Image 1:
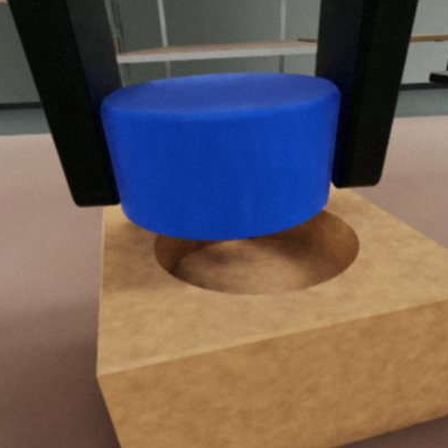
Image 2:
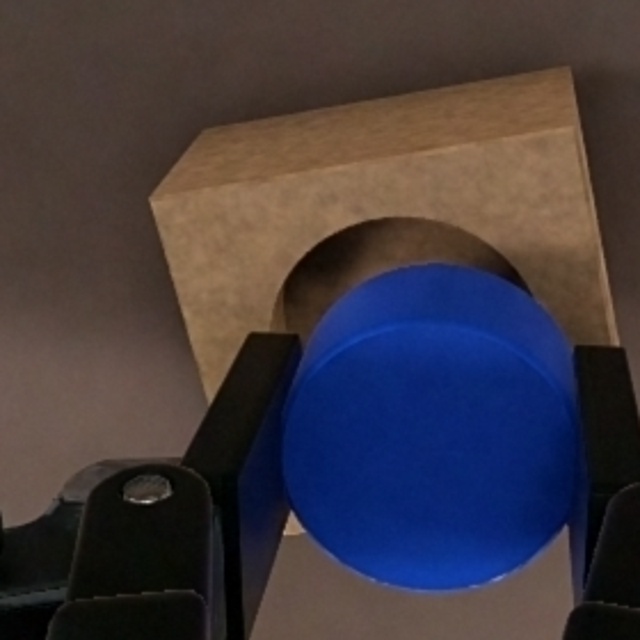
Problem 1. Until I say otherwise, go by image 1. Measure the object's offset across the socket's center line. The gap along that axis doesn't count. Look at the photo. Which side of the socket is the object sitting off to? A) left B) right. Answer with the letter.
A

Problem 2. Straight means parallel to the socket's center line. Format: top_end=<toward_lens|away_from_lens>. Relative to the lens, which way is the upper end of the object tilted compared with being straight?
top_end=toward_lens

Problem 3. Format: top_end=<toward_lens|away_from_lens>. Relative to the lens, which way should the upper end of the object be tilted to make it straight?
top_end=away_from_lens

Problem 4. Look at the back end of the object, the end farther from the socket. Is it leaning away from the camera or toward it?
Toward it

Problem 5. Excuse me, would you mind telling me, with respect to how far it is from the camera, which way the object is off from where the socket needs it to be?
Too far from the camera

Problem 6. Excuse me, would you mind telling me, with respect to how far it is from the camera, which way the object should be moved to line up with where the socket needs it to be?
Nearer the camera

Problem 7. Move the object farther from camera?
No
